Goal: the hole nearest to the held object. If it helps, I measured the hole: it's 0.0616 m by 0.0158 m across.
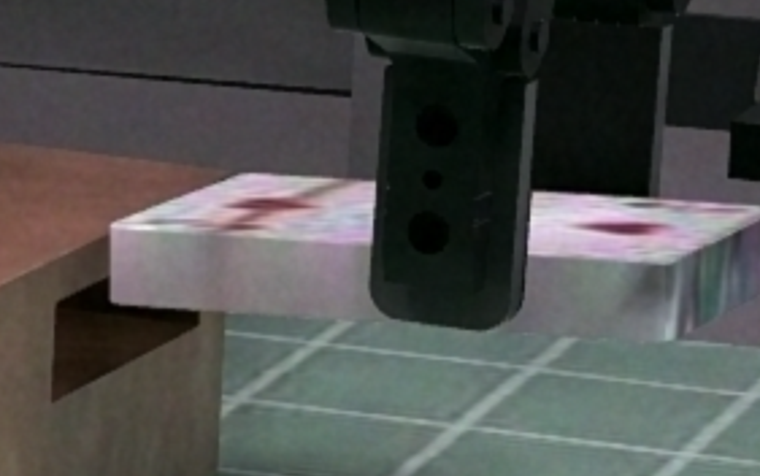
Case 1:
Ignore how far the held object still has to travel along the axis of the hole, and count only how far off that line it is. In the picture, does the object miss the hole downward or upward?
It misses upward in the picture.
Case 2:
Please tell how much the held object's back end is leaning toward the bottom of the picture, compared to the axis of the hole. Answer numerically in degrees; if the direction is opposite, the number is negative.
-3
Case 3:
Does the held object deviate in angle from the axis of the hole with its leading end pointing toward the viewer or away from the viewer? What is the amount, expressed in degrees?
0°
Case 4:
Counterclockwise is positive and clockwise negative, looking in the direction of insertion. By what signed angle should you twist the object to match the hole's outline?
+2°
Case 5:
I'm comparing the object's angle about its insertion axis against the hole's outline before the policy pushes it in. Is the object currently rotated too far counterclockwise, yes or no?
No.
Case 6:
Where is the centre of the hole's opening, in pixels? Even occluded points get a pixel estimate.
(129, 314)
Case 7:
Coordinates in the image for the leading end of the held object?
(172, 236)
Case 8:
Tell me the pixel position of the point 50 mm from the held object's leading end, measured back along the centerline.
(479, 257)
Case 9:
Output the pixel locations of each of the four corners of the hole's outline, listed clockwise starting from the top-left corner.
(55, 302), (203, 229), (199, 326), (50, 403)
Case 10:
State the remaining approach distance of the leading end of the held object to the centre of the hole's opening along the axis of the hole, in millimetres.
6 mm
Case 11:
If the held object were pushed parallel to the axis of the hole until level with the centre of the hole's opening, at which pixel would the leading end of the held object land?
(139, 232)
